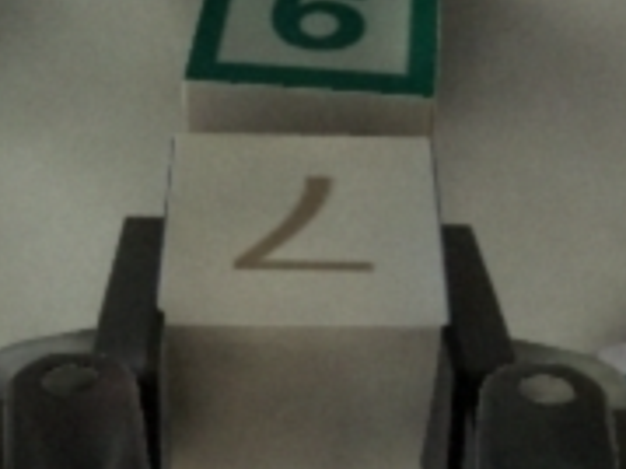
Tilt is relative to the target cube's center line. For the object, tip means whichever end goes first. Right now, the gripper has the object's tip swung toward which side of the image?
Left

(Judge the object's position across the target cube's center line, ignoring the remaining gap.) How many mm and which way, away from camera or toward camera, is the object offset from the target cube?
2.4 mm away from the camera.

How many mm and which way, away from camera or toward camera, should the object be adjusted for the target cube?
2.4 mm toward the camera.

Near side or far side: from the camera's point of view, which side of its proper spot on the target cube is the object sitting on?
Far side

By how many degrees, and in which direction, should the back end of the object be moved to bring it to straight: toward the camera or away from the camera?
1.9°, away from the camera
